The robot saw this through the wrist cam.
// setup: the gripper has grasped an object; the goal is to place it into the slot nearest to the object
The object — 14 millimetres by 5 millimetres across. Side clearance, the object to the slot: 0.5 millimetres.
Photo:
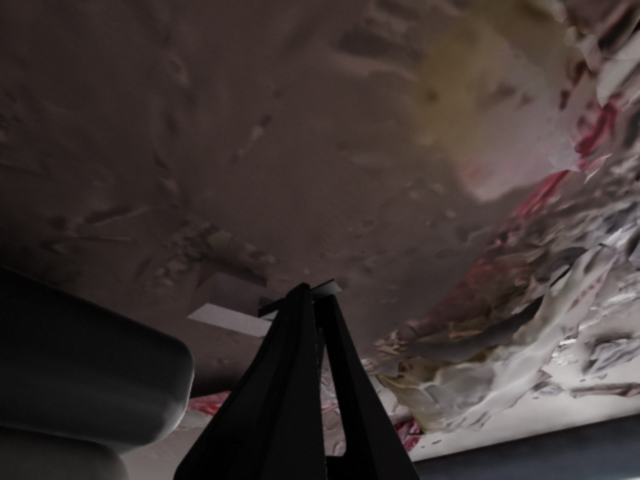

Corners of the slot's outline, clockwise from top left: [260, 295], [282, 303], [280, 312], [257, 305]

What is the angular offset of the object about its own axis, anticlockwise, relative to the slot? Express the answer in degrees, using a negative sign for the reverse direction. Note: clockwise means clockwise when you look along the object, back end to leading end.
12.9

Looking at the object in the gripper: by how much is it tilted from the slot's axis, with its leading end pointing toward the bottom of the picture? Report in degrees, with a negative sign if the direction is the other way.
0.8
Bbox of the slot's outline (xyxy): [257, 295, 282, 312]
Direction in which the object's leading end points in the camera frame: [-0.55, 0.36, 0.76]
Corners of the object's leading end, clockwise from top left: [257, 309], [280, 310], [280, 319], [257, 318]
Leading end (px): [269, 314]

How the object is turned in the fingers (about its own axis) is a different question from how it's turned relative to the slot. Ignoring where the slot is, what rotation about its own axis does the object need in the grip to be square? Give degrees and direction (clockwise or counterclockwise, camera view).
14.4° clockwise

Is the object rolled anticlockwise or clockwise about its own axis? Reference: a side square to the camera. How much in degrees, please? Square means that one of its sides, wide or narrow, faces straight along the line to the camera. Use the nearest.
Clockwise, 22.9°
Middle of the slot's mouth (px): [270, 304]
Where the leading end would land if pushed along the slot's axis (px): [264, 316]

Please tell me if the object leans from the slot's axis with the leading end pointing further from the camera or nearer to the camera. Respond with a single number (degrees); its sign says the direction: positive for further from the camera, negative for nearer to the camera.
0.4
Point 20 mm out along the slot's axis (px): [287, 297]

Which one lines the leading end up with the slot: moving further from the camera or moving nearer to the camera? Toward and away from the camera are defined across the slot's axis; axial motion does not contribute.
Further

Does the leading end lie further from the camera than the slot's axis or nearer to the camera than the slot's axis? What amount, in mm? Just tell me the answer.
Nearer, 6.5 mm

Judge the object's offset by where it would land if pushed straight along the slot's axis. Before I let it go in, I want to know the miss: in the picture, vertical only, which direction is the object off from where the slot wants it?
Down

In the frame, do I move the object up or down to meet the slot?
up
